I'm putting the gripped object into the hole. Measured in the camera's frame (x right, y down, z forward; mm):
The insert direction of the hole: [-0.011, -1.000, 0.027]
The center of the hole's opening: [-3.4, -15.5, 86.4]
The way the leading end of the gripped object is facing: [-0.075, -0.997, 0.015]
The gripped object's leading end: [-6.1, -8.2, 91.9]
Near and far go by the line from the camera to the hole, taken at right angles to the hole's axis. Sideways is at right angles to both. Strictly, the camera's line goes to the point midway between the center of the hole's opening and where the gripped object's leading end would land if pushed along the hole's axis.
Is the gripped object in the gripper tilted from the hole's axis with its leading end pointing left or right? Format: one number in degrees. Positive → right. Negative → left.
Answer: -4

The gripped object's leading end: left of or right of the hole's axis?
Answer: left

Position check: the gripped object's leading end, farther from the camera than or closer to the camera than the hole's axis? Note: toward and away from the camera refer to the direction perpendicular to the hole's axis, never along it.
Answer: farther

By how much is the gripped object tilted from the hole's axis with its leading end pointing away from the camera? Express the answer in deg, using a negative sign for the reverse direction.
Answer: 0
